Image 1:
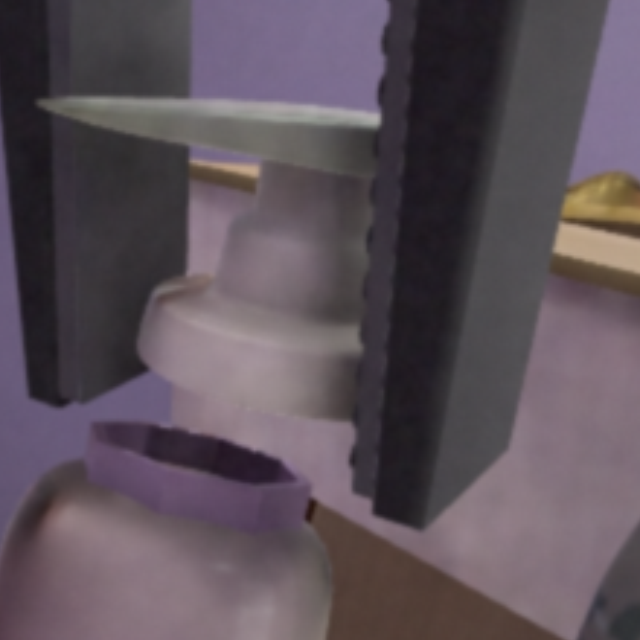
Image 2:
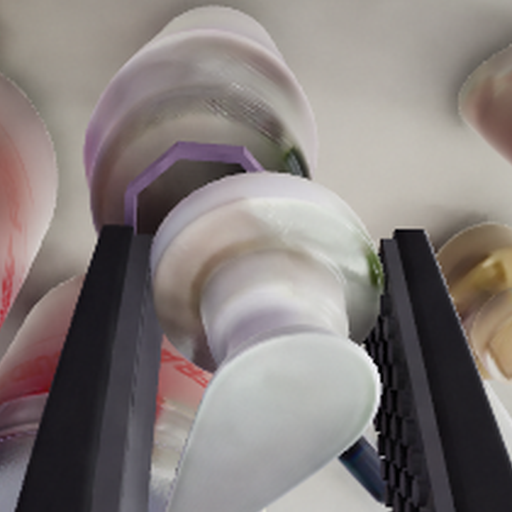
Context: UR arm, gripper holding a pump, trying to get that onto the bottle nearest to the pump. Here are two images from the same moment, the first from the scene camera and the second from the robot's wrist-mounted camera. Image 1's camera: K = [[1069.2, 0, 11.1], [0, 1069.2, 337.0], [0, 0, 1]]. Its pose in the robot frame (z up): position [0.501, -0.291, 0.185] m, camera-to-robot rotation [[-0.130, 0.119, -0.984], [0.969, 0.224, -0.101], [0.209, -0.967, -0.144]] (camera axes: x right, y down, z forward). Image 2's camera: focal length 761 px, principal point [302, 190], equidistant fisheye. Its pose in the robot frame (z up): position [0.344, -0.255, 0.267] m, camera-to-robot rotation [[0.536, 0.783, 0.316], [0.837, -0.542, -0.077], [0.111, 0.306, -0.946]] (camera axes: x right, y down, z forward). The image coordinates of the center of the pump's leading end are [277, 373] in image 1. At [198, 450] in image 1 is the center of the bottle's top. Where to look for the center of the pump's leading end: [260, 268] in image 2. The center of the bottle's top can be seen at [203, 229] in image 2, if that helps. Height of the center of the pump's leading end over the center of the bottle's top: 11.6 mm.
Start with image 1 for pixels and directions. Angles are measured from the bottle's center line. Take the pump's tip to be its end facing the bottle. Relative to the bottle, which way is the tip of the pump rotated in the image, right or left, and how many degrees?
Right, 5 degrees

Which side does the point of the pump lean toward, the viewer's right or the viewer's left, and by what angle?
The viewer's right, 5°

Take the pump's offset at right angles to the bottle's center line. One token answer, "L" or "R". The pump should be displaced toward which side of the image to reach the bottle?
L

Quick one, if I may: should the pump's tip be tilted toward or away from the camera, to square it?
Toward

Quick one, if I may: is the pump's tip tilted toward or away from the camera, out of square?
Away

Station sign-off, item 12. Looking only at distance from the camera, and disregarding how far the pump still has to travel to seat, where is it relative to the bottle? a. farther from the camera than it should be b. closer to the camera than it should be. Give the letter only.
b

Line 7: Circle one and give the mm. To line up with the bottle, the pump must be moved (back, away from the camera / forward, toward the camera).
Back, away from the camera, 5.0 mm

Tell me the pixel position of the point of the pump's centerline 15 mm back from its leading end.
[301, 238]

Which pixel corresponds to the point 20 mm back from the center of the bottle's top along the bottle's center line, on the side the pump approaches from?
[239, 282]

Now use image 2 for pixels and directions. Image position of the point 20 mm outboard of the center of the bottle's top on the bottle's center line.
[202, 285]

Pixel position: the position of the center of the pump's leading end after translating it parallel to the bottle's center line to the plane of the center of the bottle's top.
[256, 238]

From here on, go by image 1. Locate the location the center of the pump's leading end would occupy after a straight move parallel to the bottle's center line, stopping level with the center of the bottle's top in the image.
[252, 474]

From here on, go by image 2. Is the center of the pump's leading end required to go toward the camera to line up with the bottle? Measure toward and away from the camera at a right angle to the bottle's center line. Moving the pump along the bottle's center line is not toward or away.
Yes

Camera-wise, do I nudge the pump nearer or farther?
nearer
